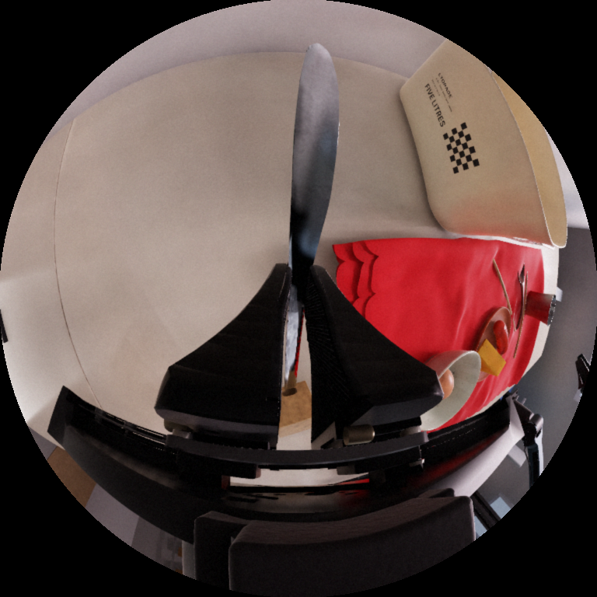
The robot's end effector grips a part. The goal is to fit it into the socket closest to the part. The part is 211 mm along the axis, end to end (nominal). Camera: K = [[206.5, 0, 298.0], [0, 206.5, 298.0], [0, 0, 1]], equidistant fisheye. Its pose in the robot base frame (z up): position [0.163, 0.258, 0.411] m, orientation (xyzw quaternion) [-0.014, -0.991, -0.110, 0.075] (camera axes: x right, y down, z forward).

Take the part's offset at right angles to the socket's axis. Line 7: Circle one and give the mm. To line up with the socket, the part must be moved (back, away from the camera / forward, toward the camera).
Back, away from the camera, 2 mm
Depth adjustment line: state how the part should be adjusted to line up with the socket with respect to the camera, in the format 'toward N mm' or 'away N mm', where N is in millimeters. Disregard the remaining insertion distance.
away 2 mm
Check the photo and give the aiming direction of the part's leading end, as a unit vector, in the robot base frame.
[0.01, 0.89, -0.46]
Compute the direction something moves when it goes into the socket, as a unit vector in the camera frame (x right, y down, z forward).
[-0.06, 0.77, 0.64]
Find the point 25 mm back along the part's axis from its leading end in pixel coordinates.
[290, 373]
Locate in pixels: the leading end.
[289, 387]
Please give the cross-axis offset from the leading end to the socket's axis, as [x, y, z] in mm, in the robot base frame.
[-0.4, -0.8, -1.6]
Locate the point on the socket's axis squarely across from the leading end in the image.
[289, 385]
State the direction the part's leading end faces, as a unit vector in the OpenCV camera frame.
[-0.07, 0.76, 0.64]
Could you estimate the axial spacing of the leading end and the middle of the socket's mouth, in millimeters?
14
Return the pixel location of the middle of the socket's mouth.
[289, 391]
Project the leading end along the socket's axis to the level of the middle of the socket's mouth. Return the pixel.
[289, 393]
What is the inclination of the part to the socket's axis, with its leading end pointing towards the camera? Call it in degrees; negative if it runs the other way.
-0.3
